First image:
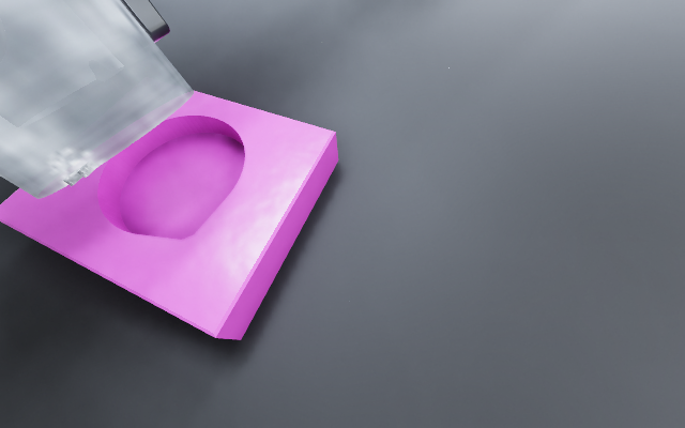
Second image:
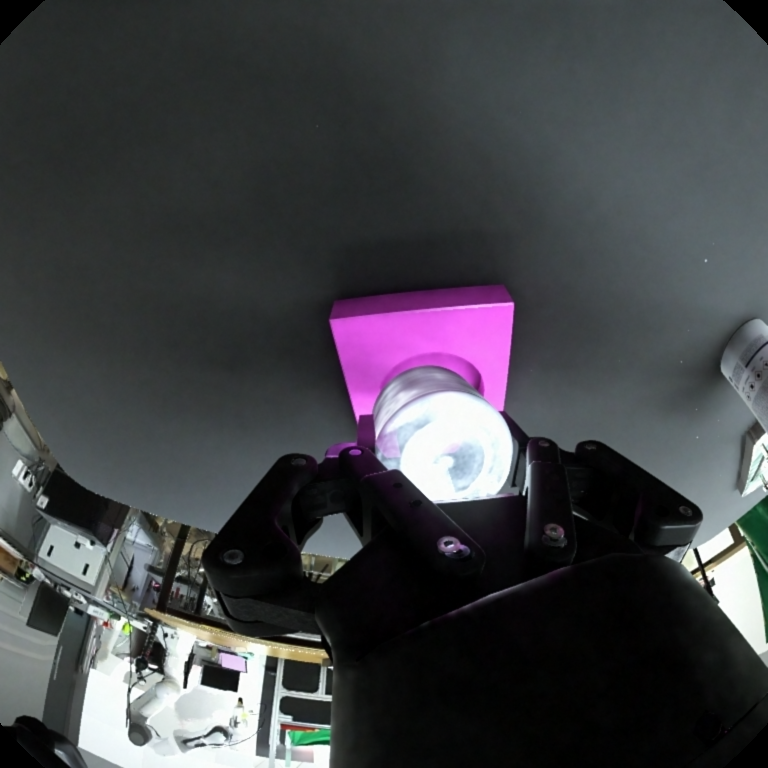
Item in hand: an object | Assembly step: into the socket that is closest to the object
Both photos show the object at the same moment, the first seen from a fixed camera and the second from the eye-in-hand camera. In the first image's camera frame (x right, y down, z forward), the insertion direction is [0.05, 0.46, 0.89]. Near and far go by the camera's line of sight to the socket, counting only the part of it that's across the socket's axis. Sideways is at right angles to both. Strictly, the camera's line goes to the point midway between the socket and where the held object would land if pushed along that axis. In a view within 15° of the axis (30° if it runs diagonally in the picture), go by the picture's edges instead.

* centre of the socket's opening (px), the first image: [173, 171]
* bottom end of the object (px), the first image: [119, 140]
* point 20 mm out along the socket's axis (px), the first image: [138, 137]
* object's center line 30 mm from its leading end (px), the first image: [14, 47]
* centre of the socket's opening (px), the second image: [429, 398]
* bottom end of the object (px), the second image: [424, 424]
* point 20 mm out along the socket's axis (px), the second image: [431, 424]
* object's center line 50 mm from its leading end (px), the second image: [442, 467]
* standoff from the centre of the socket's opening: 2.19 cm
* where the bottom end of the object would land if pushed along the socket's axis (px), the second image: [421, 395]
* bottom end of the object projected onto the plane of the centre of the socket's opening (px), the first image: [162, 177]

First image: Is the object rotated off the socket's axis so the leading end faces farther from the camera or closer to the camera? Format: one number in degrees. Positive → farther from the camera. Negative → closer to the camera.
-28

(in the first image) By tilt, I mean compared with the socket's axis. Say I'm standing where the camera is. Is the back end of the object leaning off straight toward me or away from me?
Away

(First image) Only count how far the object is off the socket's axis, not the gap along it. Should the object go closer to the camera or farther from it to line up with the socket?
Closer

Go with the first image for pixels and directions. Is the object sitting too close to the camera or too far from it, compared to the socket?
Too far

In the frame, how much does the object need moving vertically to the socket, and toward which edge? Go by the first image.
4.7 mm, toward the top edge

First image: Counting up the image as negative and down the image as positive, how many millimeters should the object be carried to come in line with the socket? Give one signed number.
-4.7 mm

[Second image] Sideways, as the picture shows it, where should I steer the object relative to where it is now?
Further right
